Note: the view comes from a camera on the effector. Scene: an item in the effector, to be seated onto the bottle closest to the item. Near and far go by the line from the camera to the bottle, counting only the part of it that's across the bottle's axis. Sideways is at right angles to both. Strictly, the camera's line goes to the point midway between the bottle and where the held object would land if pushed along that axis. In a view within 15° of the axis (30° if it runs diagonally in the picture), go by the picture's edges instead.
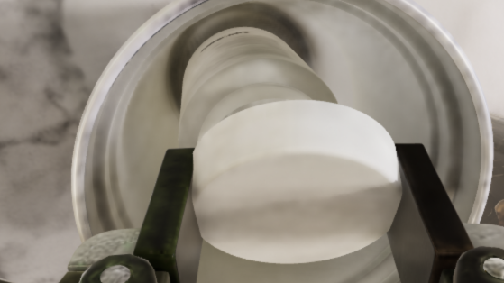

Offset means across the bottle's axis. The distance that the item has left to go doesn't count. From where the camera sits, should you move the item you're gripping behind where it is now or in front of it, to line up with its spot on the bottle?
Behind
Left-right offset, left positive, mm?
-4.9 mm
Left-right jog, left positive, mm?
4.9 mm
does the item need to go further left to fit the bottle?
yes
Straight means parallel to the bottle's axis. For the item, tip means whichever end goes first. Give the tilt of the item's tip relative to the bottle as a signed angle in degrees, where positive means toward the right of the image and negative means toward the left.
+14.8°
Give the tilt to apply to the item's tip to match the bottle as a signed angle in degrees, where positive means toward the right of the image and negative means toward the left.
-14.8°
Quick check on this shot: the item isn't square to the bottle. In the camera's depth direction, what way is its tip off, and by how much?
Toward the camera, 28.2°
